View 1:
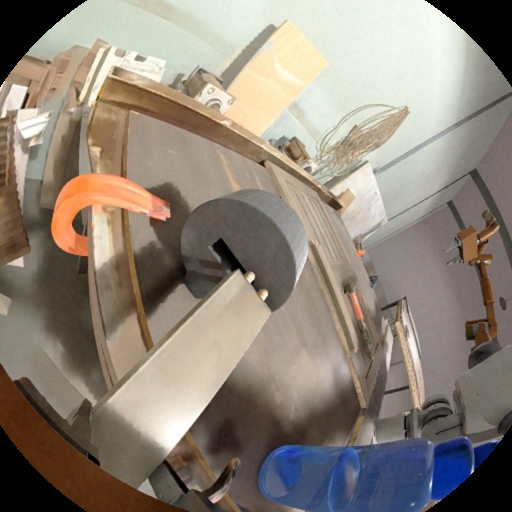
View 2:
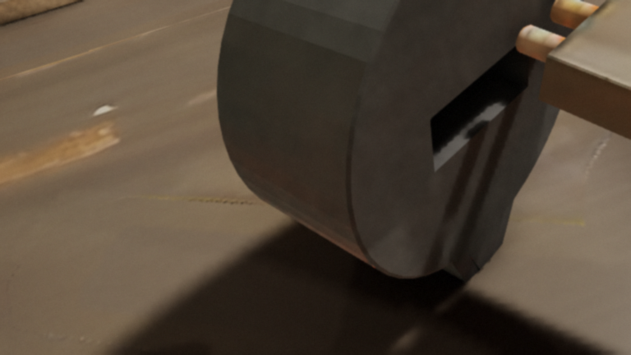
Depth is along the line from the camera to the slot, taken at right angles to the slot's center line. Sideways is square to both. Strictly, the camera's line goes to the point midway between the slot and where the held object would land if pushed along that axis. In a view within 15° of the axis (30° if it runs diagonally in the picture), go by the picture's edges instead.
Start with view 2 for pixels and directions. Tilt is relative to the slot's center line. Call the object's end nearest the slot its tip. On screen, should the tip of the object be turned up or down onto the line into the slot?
down
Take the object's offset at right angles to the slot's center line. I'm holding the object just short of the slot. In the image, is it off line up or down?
up
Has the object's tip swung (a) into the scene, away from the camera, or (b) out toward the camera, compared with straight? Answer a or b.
b
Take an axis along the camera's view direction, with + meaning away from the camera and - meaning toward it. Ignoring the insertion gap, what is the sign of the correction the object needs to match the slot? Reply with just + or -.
-
